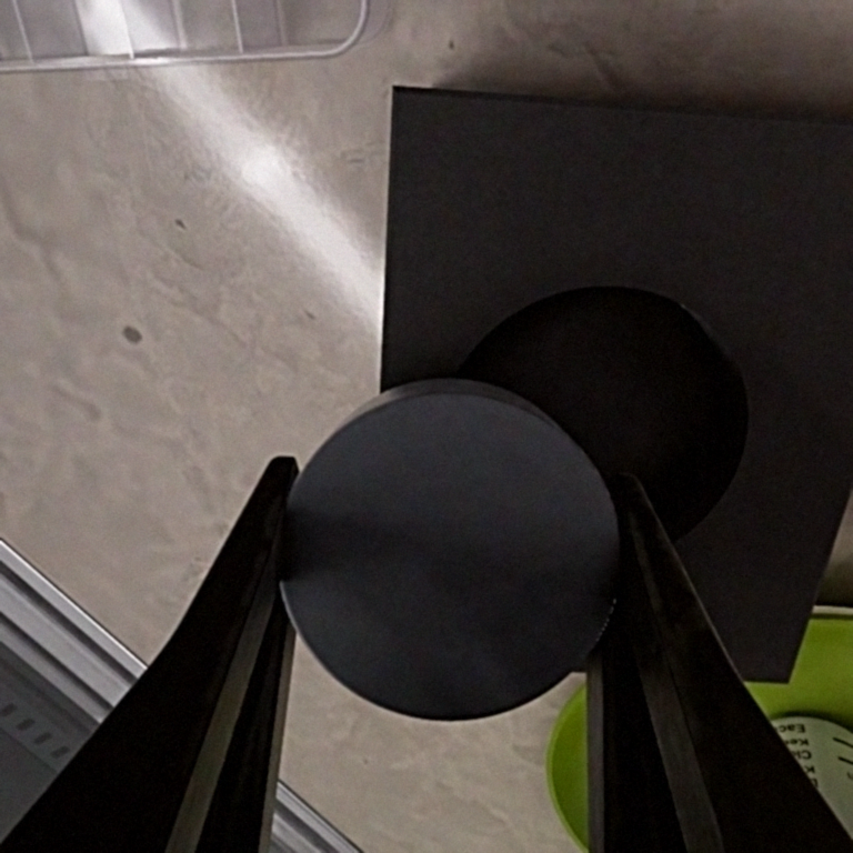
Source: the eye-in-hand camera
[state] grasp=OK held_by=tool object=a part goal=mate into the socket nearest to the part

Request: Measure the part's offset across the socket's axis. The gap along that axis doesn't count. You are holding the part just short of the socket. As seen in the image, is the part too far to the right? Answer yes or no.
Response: No
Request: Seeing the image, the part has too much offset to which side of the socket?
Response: The left
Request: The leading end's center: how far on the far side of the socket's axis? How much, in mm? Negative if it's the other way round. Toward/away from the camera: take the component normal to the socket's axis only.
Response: 1.4
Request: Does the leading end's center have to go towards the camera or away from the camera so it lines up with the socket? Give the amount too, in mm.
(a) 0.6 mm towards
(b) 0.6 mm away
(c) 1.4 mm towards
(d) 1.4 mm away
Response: c
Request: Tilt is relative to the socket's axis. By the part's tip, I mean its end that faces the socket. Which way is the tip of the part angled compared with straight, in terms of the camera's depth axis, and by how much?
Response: Away from the camera, 12.5°
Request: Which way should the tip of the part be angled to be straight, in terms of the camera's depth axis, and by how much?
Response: Toward the camera, 12.5°
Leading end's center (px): [447, 526]
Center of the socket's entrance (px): [592, 439]
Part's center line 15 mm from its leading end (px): [448, 557]
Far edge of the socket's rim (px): [622, 564]
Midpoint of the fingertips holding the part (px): [450, 485]
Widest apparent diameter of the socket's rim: 313 px
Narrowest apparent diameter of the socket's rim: 277 px
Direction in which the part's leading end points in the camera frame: [0.02, -0.16, 0.99]
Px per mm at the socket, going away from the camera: 5.0
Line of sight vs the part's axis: 17.2°
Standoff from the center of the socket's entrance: 14.5 mm
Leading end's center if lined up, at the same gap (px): [612, 474]
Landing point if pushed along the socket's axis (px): [445, 486]
